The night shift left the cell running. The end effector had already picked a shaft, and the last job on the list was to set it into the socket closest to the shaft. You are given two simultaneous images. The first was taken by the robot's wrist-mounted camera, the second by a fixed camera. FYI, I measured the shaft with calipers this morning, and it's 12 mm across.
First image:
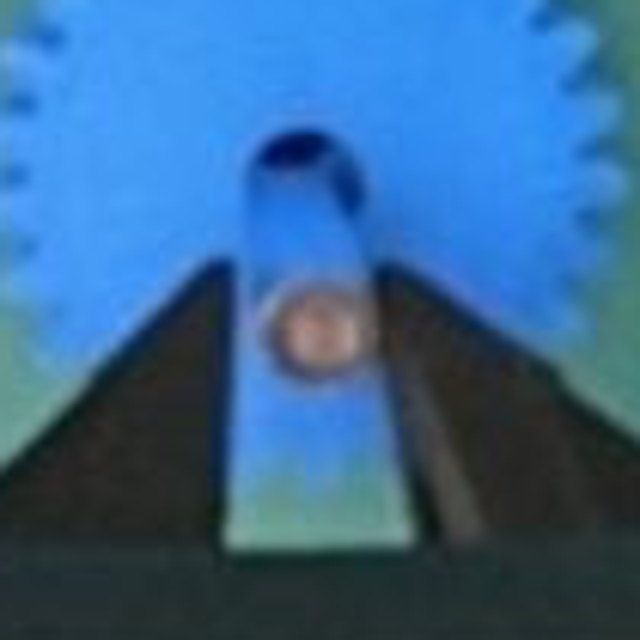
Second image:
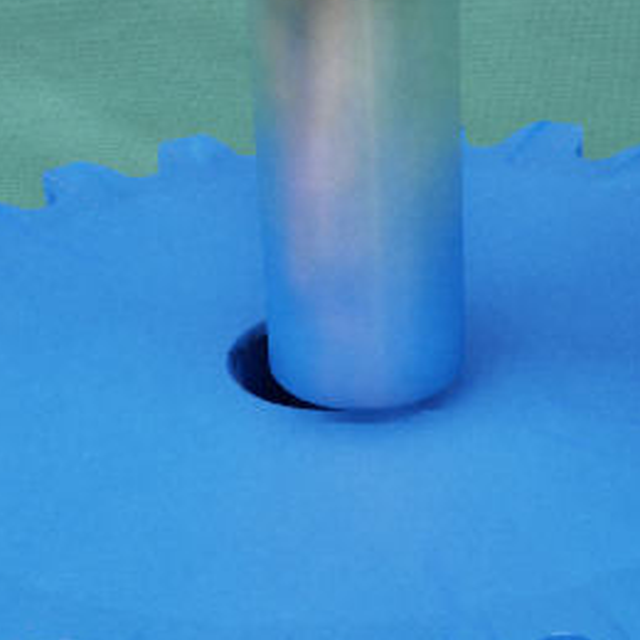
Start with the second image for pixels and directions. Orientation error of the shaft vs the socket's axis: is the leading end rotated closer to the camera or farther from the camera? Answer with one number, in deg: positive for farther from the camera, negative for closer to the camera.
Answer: 1
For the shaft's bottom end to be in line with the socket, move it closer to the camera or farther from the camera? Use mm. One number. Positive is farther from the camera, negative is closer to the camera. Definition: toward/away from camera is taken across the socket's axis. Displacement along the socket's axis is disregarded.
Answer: 3.7
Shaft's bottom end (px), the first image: (290, 213)
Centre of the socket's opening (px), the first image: (305, 184)
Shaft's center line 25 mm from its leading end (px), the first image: (303, 266)
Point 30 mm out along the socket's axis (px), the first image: (323, 239)
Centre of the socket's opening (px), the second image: (343, 353)
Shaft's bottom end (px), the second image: (367, 366)
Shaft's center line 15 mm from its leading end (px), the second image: (358, 139)
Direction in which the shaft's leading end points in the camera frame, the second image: [0.06, 0.86, 0.52]
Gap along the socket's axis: 0.9 mm
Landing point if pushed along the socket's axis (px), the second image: (368, 379)
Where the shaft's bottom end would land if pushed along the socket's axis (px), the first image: (290, 212)
